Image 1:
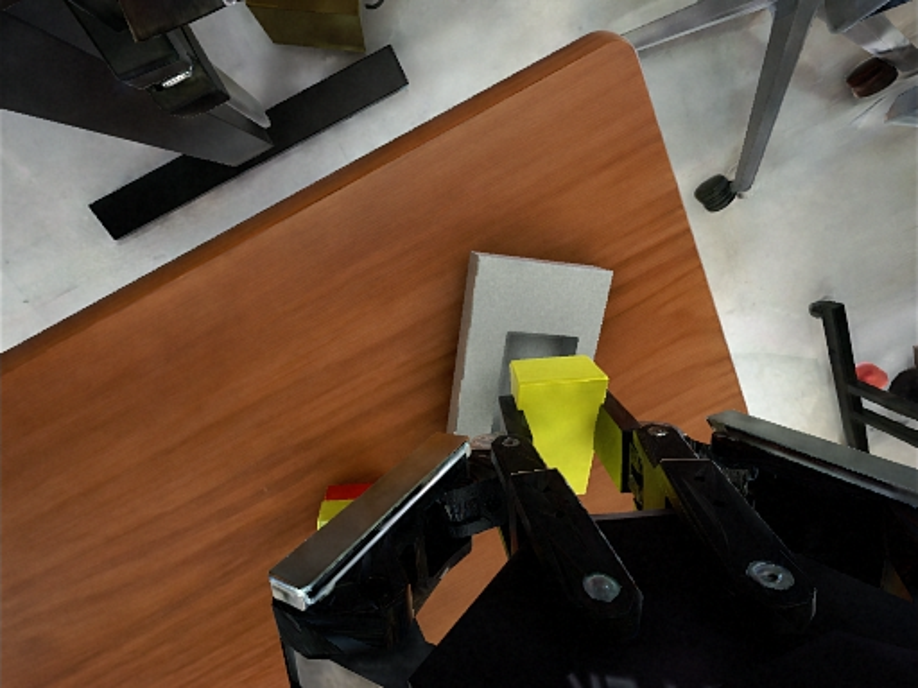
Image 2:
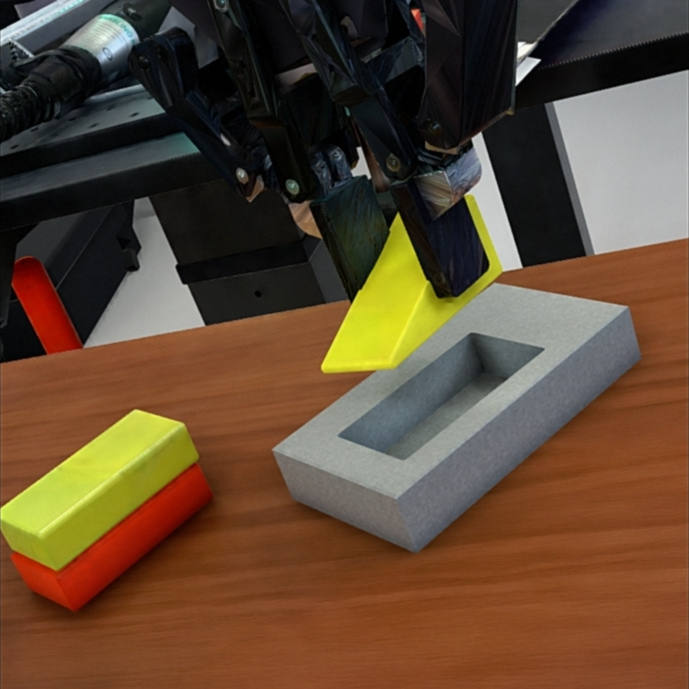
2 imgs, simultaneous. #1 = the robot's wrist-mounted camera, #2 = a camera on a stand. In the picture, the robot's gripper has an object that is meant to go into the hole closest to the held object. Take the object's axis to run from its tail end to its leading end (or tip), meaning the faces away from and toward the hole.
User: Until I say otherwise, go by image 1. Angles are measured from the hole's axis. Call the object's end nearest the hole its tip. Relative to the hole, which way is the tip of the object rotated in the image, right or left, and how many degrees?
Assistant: Right, 8 degrees
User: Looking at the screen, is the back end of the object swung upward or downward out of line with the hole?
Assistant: upward
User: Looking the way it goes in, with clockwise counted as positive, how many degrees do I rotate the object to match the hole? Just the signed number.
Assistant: +11
